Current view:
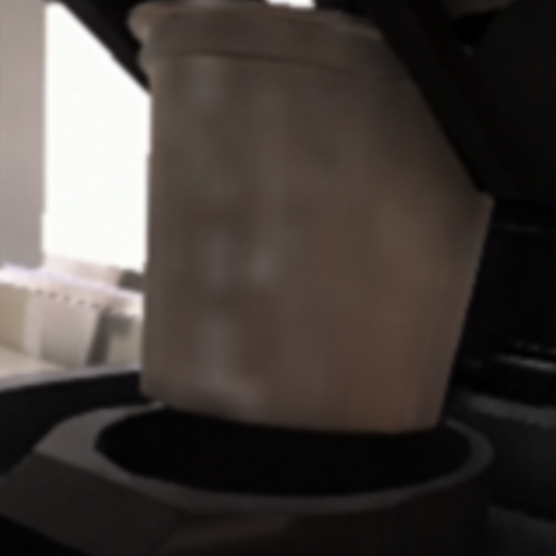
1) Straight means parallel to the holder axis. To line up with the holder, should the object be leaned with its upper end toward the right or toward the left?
Its upper end should be leaned toward the left.
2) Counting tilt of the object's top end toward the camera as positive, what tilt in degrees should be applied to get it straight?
6°
